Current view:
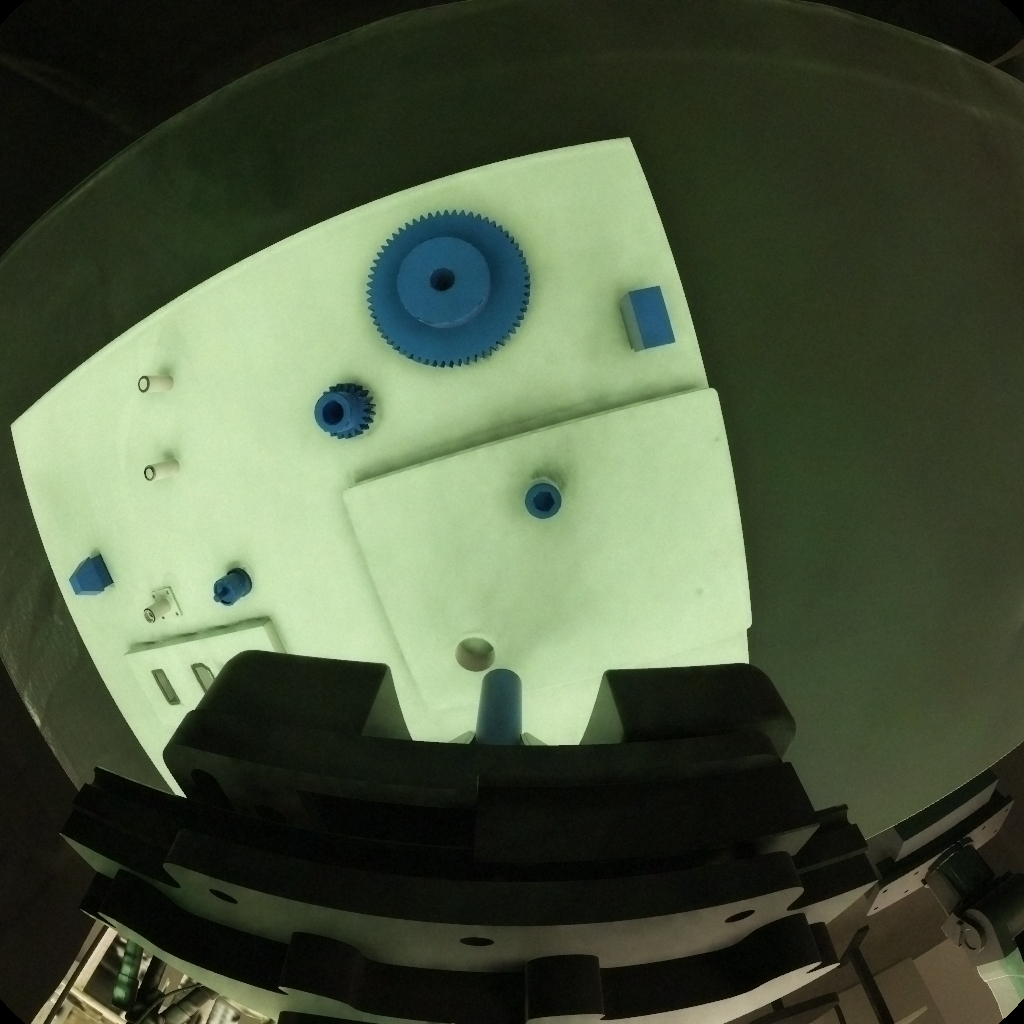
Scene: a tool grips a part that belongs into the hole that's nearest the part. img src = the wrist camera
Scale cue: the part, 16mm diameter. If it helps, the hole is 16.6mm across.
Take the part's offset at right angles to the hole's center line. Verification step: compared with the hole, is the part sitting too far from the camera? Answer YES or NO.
YES
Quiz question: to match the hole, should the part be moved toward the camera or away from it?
Toward it
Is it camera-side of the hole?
No.
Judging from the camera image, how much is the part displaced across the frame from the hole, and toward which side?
12 mm toward the right
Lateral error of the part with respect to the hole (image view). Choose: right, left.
Right
